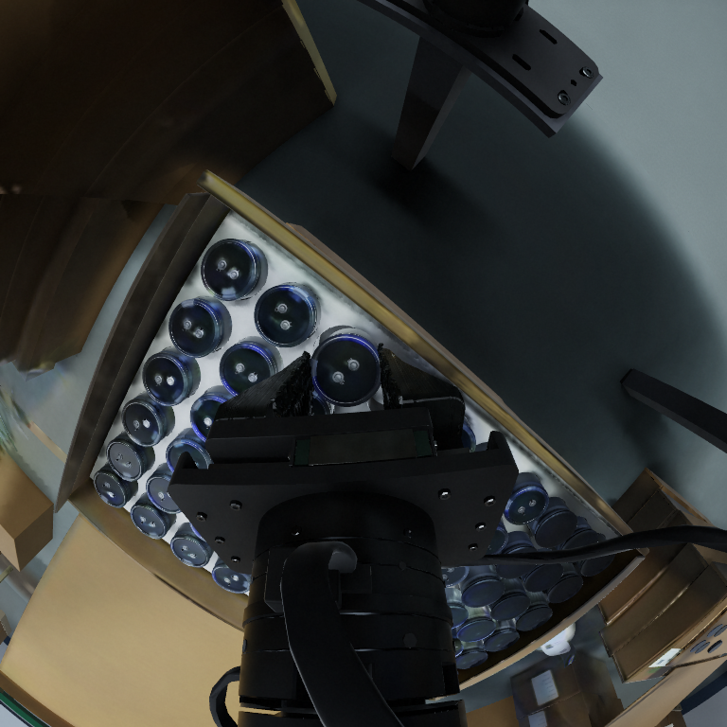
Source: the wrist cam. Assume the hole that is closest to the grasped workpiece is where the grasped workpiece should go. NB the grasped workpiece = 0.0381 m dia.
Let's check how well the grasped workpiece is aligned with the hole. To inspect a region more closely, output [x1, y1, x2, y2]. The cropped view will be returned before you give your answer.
[260, 260, 410, 410]
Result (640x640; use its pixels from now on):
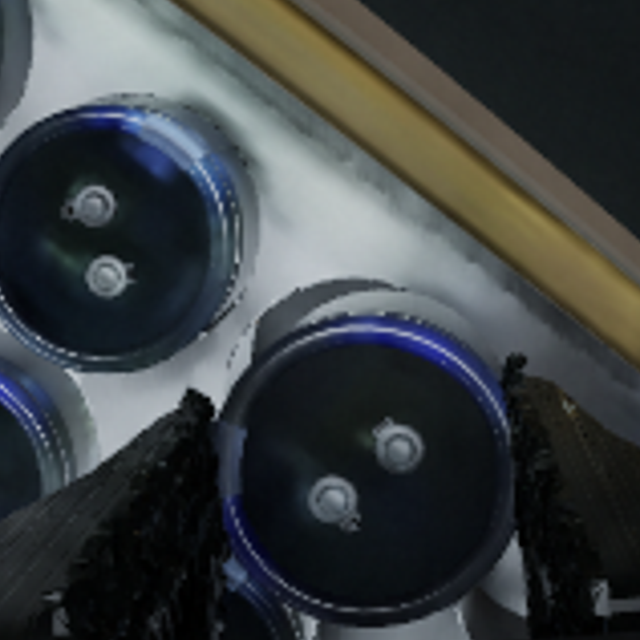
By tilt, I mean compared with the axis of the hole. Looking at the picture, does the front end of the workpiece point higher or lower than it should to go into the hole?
lower
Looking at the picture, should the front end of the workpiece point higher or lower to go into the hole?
higher
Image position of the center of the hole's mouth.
(351,406)
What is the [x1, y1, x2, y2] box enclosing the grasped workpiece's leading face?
[257, 289, 512, 541]
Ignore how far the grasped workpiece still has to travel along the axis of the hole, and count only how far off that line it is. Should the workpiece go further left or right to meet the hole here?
left
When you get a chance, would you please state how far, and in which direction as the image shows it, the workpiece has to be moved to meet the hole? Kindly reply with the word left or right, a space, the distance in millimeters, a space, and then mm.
left 5 mm
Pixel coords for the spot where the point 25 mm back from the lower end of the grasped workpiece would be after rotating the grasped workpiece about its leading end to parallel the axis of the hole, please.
(376,461)
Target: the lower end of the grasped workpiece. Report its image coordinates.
(384,416)
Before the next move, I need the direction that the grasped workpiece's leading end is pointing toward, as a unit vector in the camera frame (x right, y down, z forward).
[0.01, -0.16, 0.99]
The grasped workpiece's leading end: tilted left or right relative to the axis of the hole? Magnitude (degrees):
0°
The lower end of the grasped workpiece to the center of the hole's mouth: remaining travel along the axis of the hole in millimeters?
Can't tell exactly when looking along the axis: roughly 0 to 25 mm. A side view would help.
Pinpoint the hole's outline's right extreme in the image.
(482,407)
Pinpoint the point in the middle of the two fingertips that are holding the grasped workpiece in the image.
(365,428)
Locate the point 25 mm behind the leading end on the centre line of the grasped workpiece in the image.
(376,442)
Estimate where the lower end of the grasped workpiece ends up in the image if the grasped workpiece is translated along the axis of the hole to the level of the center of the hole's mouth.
(385,409)
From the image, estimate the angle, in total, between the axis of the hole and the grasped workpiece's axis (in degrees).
6
